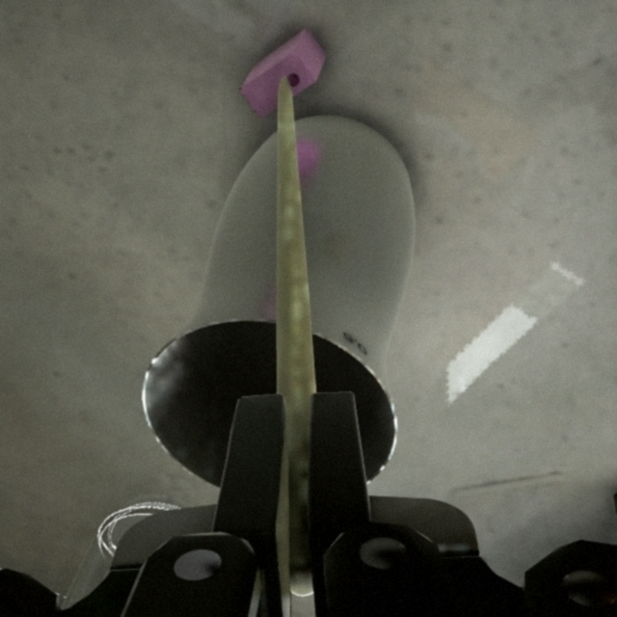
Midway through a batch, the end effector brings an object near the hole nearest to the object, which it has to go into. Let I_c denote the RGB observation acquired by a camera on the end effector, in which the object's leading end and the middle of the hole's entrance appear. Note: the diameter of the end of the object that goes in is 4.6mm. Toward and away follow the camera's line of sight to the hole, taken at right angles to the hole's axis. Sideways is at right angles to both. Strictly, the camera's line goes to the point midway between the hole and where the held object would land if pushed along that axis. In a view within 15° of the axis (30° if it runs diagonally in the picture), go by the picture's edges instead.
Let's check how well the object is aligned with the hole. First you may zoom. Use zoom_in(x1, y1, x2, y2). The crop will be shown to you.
zoom_in(220, 30, 320, 130)
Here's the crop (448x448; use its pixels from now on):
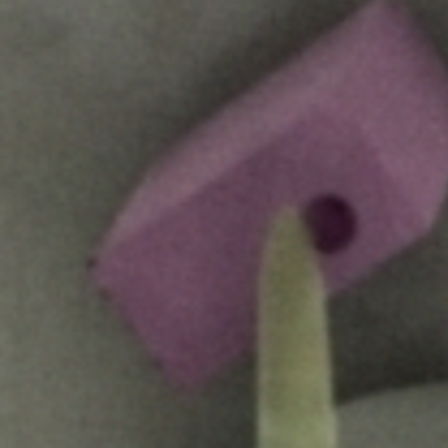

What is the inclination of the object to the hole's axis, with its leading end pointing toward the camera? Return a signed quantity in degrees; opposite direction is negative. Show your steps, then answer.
Leading end at (288, 220)
30 mm back along its center line: (293, 335)
If it were straight, that would be at (224, 343)
The difference has a component of 38.4 px toward the camera
At about 11.62 px/mm, that's 38.4 / 11.62 = 3.3 mm
Its tail end leans asin(3.3 / 30) = 6° that way, so its leading end points away from the camera
Answer: -6

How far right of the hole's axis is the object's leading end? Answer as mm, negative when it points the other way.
-3.3

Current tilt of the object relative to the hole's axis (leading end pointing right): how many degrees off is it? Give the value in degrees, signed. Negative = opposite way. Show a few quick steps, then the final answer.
Leading end at (288, 220)
30 mm back along its center line: (293, 335)
If it were straight, that would be at (224, 343)
The difference has a component of 57.5 px right
At about 12.52 px/mm, that's 57.5 / 12.52 = 4.6 mm
Its tail end leans asin(4.6 / 30) = 9° that way, so its leading end points left
Answer: -9

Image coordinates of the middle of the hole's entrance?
(327, 224)

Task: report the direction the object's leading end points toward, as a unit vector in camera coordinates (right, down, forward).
[-0.04, -0.57, 0.82]

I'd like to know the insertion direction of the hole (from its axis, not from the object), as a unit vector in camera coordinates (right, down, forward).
[0.15, -0.59, 0.79]

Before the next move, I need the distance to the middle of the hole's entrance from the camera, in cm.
30.3 cm

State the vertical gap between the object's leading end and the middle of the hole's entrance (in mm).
6.1 mm

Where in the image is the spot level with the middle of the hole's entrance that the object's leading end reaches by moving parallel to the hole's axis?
(300, 197)

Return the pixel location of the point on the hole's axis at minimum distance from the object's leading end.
(316, 247)
